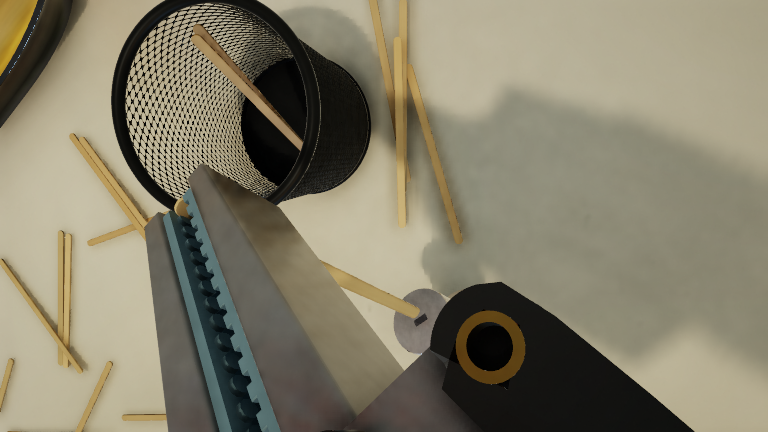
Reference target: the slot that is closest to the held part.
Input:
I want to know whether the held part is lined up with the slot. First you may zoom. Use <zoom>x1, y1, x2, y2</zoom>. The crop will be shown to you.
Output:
<zoom>360, 250, 480, 370</zoom>
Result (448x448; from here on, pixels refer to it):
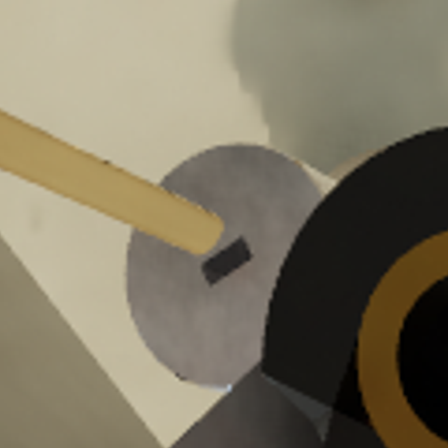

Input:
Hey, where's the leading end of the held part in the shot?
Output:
[214, 238]

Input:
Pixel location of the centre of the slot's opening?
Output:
[226, 261]

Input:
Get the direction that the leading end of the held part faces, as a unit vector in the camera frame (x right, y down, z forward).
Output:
[0.52, 0.39, 0.76]

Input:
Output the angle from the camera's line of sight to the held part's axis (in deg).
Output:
30

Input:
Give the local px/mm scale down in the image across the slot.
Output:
8.5

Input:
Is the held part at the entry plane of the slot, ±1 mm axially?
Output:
No

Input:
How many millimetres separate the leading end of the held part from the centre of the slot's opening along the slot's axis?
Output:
14 mm

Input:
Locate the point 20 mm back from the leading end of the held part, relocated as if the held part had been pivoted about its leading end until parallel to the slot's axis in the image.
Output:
[116, 196]

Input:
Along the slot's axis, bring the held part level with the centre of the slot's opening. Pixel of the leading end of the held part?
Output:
[271, 262]

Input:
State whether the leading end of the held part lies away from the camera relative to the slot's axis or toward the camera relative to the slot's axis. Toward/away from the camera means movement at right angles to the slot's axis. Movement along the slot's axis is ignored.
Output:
Toward

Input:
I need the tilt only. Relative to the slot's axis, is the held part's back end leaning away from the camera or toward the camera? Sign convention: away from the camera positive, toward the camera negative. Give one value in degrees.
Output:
-2

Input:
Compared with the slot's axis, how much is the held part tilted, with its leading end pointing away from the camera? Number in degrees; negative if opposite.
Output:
2

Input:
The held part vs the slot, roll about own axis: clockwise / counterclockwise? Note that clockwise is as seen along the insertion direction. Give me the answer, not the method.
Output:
Counterclockwise

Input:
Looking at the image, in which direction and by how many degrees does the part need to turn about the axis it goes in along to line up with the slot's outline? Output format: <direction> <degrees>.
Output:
clockwise 25
